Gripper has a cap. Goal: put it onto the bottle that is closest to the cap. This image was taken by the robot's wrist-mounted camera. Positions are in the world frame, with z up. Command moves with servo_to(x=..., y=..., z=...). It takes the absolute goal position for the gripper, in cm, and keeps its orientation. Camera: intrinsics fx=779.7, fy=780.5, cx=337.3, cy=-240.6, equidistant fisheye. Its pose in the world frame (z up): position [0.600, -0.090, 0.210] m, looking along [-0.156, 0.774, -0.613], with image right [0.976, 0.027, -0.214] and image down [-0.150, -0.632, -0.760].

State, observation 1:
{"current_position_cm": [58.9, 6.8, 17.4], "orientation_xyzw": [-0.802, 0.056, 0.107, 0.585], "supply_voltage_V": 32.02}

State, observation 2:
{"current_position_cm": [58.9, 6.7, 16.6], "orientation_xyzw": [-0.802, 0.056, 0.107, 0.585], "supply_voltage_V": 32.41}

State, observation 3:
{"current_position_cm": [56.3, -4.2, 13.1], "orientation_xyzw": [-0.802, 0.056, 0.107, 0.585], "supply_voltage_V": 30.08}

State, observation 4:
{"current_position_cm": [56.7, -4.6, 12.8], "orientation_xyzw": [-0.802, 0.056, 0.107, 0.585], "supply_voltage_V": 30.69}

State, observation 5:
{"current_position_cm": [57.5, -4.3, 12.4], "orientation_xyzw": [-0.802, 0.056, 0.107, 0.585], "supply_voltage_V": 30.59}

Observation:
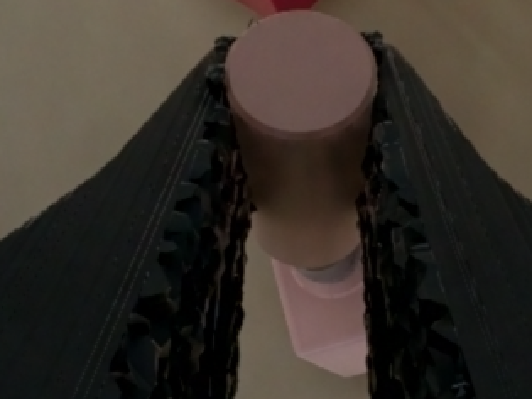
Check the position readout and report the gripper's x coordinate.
57.5
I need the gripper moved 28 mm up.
servo_to(x=57.5, y=-4.3, z=15.2)
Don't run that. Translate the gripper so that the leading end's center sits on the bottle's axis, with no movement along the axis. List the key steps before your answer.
Now at [57.5, -4.3, 12.4]
Move by [-0.2, -0.1, 0.0]
x: 57.5 - 0.2 = 57.3
y: -4.3 - 0.1 = -4.4
z: 12.4 + 0.0 = 12.4
Answer: servo_to(x=57.3, y=-4.4, z=12.4)
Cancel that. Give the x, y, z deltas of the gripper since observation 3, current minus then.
[1.2, -0.1, -0.7]
